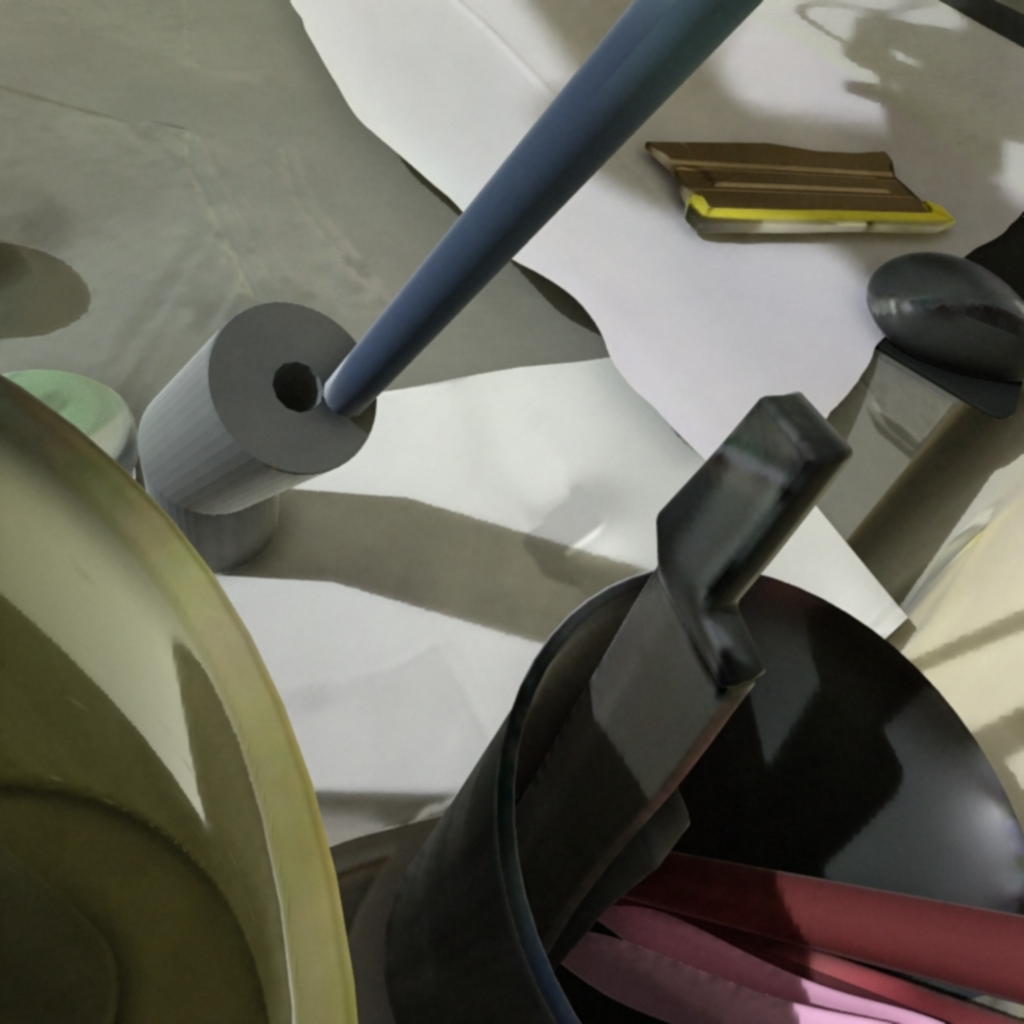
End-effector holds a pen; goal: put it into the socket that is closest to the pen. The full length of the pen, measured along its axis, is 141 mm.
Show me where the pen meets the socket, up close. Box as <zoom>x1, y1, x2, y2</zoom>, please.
<zoom>250, 300, 480, 530</zoom>
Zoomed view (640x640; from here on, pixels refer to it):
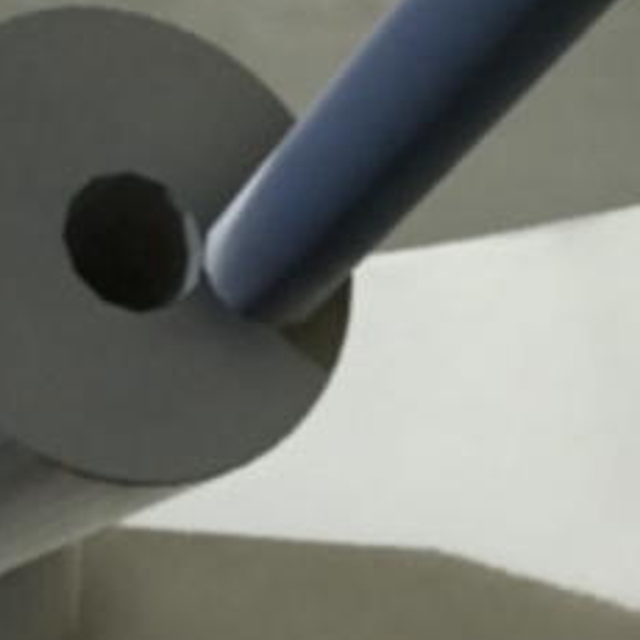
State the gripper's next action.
Swing the pen's tail end 5.5 degrees right and 7.0 degrees down in the image, pivoting on its leading end. Shift the pen 8.5 mm left and 0.9 mm up in the image. Then slide it straight in.
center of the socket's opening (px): (134, 242)
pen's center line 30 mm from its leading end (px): (442, 68)
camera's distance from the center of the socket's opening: 15.0 cm
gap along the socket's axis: 1.6 mm
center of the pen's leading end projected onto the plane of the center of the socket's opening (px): (251, 278)
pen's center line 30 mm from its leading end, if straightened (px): (487, 139)
